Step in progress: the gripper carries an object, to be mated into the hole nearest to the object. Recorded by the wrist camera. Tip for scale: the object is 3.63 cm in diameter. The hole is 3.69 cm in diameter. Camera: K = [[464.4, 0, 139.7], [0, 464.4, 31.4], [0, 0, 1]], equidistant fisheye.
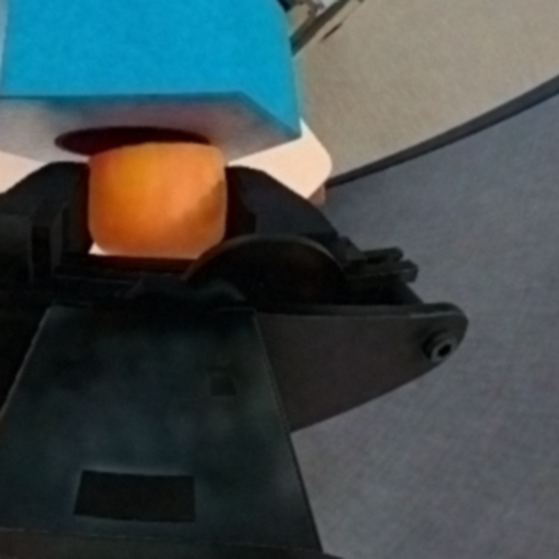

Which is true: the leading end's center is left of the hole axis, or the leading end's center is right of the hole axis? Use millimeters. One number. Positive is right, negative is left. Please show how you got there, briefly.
Leading end at (154,152), hole at (131,145)
Gap along the axis ≈ 1.5 mm
Pushed straight in, it lands at (153,147)
Its miss has a component of 22.2 px right
Scale that way ≈ 3.78 px/mm
Offset = 22.2 / 3.78 = 5.9 mm
=> 5.9
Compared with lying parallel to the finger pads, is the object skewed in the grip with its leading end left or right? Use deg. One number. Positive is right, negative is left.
-6
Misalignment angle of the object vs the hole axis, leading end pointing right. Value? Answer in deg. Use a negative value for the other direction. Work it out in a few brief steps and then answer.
Leading end at (154,152)
20 mm back along its center line: (159,227)
If it were straight, that would be at (154,227)
The difference has a component of 4.6 px right
At about 3.91 px/mm, that's 4.6 / 3.91 = 1.2 mm
Its tail end leans asin(1.2 / 20) = 3° that way, so its leading end points left
=> -3
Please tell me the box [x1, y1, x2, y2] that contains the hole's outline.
[61, 127, 202, 159]
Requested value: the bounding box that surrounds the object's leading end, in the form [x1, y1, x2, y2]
[89, 137, 218, 164]
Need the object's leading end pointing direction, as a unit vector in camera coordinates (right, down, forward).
[-0.06, -0.89, 0.44]
